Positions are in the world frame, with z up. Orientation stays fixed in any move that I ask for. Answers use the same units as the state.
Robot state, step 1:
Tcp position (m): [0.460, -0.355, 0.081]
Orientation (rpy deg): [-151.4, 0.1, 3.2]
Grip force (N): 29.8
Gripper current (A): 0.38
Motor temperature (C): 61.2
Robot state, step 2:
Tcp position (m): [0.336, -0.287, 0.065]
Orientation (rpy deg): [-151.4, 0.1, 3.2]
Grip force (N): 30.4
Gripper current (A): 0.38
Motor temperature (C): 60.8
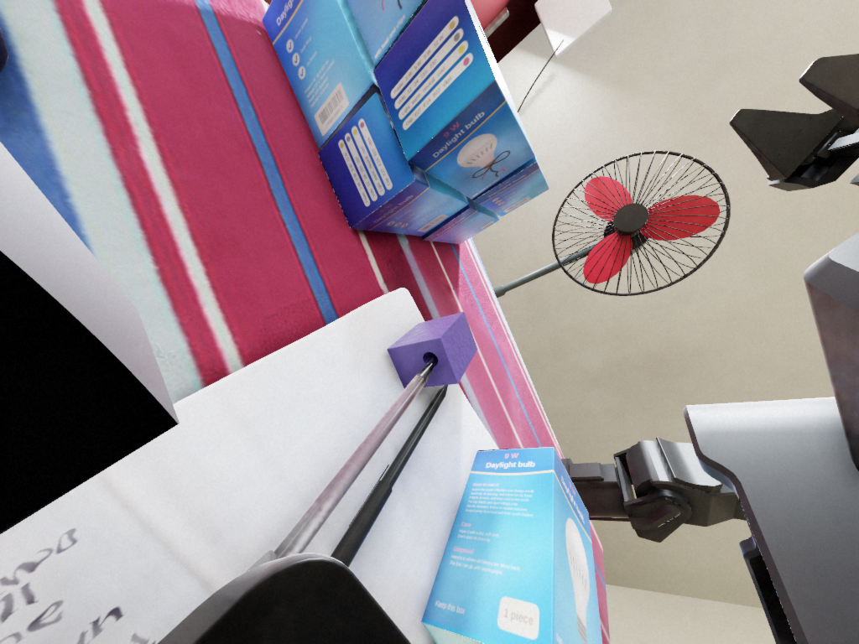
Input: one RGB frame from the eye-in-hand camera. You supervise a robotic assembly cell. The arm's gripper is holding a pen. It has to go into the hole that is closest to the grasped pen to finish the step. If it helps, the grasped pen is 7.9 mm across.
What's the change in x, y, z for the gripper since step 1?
[-0.124, 0.068, -0.016]
